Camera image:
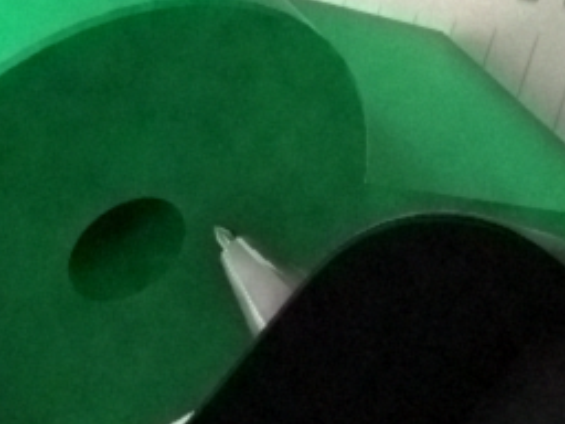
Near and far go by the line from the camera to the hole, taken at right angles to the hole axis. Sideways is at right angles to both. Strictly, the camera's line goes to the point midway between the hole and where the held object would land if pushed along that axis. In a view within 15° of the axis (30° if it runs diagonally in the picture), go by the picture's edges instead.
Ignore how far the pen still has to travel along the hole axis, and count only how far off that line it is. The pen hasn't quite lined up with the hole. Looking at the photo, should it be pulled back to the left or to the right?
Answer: It should be pulled back to the left.

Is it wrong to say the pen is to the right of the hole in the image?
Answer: No

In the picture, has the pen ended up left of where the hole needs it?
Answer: No

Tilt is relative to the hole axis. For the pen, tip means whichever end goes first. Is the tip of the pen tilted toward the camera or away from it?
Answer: toward

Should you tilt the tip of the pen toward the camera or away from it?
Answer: away
